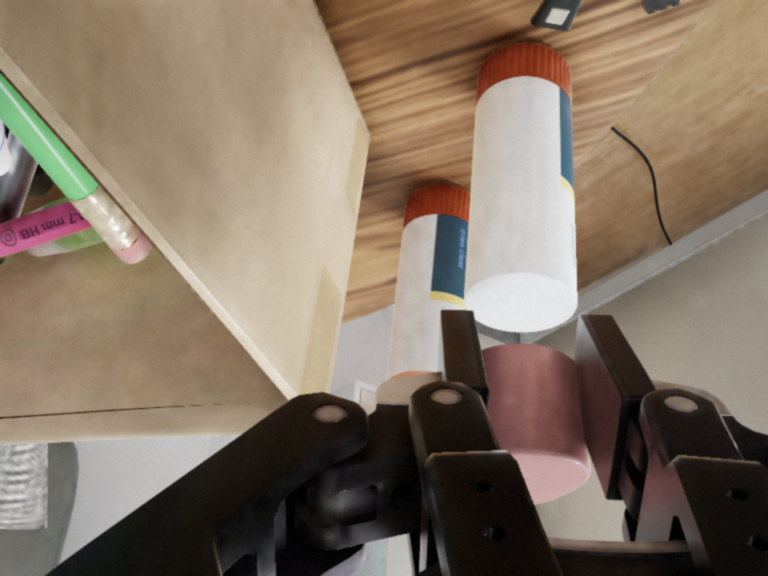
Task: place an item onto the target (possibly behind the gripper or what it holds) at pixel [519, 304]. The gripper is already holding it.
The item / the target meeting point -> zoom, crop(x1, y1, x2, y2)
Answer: crop(390, 220, 730, 560)
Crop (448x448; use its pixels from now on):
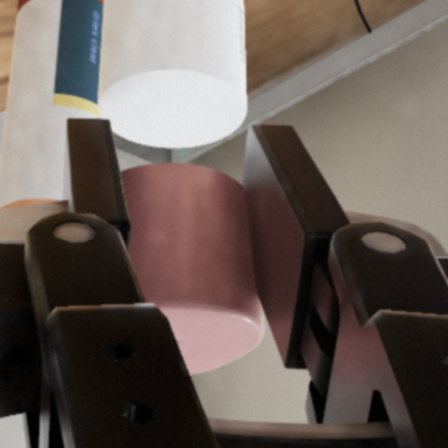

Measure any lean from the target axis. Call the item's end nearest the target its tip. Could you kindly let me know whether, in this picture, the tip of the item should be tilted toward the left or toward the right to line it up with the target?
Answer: The tip should be tilted toward the right.

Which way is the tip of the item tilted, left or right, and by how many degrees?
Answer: Left, 3 degrees

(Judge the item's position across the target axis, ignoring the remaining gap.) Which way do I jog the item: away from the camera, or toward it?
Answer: away

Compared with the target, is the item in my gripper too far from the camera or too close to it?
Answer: It's too close to the camera.

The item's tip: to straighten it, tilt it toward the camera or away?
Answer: Toward, by 4°.

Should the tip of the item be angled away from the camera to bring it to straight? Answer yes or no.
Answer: no

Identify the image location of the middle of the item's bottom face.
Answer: (167, 207)

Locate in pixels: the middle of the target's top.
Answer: (171, 111)

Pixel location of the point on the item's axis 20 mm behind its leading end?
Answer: (171, 316)

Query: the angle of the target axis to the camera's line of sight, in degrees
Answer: 58 deg

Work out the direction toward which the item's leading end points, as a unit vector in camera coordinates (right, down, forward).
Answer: [0.07, -0.79, 0.61]

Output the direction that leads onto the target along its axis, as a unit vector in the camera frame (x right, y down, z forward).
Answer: [0.11, -0.83, 0.54]

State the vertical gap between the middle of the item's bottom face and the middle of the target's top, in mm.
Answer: 21 mm

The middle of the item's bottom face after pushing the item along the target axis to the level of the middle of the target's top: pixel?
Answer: (169, 103)

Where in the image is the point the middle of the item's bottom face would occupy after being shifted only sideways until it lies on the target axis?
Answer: (169, 214)
